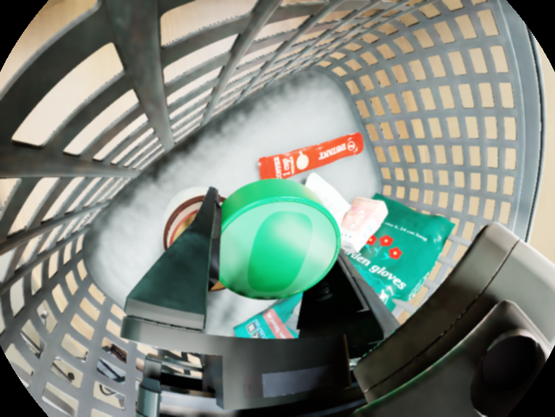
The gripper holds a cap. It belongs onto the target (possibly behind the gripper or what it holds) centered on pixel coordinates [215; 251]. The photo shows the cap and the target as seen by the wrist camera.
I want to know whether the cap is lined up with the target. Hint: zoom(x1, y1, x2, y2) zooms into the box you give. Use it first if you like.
zoom(120, 110, 380, 370)
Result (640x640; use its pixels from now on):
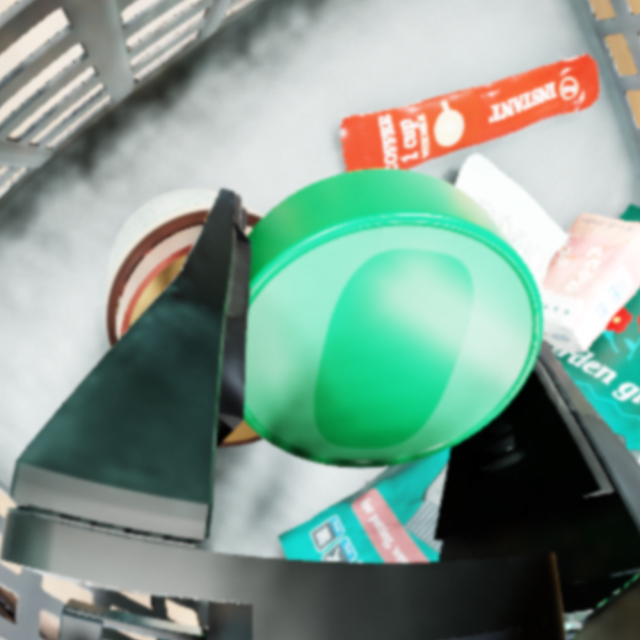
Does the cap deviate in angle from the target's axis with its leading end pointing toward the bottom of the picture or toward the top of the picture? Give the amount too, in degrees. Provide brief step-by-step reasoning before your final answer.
Leading end at [373, 307]
20 mm back along its center line: [390, 364]
If it were straight, that would be at [419, 337]
The difference has a component of 23.5 px toward the bottom of the picture
At about 4.56 px/mm, that's 23.5 / 4.56 = 5.2 mm
Its back end leans asin(5.2 / 20) = 15° that way, so its leading end points toward the top of the picture
Answer: 15° up
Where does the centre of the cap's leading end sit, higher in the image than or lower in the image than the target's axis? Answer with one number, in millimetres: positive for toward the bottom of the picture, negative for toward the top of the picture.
-13.8
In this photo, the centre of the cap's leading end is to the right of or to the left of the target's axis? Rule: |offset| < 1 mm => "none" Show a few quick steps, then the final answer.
Leading end at [373, 307], target at [234, 349]
Gap along the axis ≈ 21.9 mm
Pushed straight on, it lands at [335, 282]
Its miss has a component of 106.9 px to the right
Scale that way ≈ 3.69 px/mm
Offset = 106.9 / 3.69 = 29.0 mm
Answer: right
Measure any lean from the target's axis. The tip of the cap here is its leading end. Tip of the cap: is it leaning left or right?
Right.
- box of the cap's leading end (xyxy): [225, 169, 510, 410]
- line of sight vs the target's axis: 26°
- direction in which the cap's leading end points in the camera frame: [-0.19, -0.47, 0.86]
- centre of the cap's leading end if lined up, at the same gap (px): [256, 386]
